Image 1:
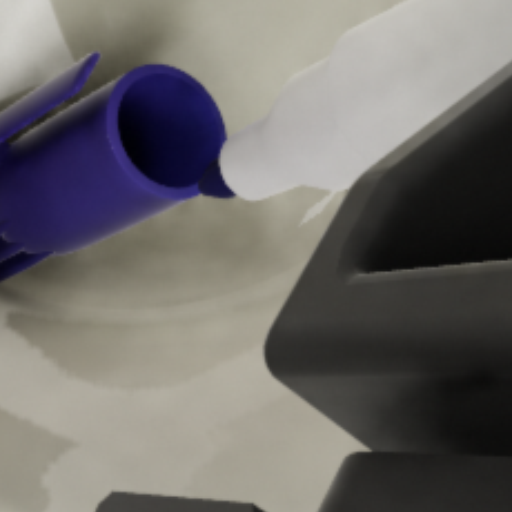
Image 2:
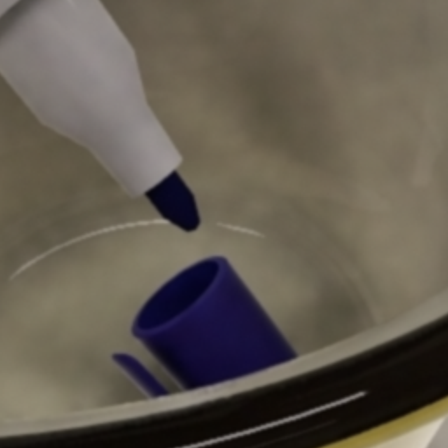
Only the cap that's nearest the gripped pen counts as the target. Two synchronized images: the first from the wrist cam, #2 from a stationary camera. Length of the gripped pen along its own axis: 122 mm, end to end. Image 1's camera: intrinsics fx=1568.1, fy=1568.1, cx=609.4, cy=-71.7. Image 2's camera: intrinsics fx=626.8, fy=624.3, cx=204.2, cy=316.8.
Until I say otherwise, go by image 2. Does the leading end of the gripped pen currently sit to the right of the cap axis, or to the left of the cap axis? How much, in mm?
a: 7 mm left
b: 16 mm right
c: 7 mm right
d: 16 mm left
c
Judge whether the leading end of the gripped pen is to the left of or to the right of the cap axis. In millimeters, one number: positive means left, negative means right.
-7
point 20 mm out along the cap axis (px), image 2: (75, 170)
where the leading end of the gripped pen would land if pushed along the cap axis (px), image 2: (229, 272)
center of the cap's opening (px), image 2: (177, 294)
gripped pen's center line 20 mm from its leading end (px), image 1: (329, 128)
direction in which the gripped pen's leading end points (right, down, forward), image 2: [0.58, 0.73, 0.36]
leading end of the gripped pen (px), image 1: (203, 188)
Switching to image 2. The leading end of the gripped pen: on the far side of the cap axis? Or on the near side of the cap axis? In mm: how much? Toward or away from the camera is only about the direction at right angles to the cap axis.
near side, 6 mm
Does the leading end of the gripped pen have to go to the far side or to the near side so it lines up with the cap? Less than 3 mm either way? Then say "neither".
far side
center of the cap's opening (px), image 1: (169, 130)
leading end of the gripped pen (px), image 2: (196, 229)
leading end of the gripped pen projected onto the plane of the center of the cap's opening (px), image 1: (164, 207)
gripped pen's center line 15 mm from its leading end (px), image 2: (114, 122)
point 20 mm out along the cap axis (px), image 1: (285, 68)
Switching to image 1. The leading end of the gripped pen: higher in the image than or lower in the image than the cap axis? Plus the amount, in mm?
lower, 7 mm
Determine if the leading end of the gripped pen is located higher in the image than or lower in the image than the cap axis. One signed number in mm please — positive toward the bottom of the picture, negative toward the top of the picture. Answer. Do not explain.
7
